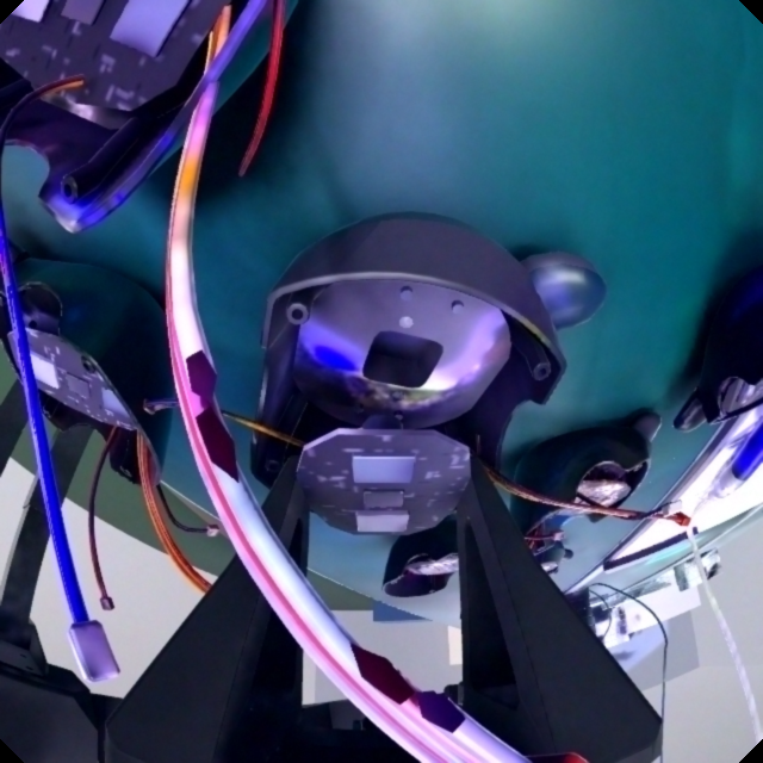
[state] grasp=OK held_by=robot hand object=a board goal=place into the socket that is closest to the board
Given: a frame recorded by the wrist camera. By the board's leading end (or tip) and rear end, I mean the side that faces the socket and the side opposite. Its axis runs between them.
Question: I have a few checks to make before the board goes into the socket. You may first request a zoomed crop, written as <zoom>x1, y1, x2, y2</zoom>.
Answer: <zoom>240, 250, 510, 520</zoom>
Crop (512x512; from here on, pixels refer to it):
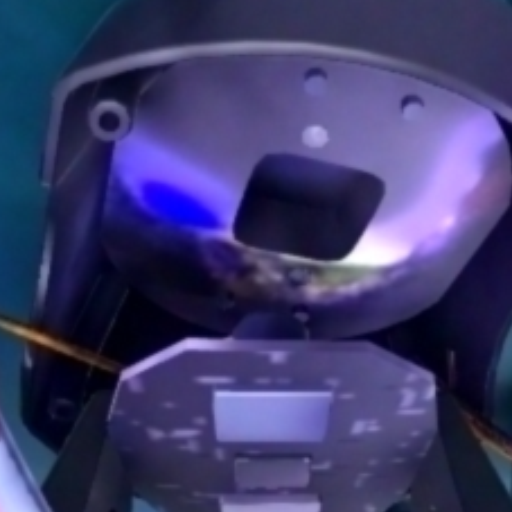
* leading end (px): (270, 327)
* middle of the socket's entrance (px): (306, 211)
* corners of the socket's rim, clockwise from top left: (260, 146), (395, 178), (344, 266), (225, 242)
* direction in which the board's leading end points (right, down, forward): [-0.01, -0.75, 0.66]
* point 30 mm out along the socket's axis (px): (316, 377)
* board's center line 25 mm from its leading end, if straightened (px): (271, 474)
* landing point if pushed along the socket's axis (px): (270, 265)
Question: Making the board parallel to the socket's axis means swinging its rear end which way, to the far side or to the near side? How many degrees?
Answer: near side, 1°
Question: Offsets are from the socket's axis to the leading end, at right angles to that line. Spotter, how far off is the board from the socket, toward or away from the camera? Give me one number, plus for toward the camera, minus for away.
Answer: -13 mm
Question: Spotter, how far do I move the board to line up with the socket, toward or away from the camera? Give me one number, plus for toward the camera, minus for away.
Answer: +13 mm
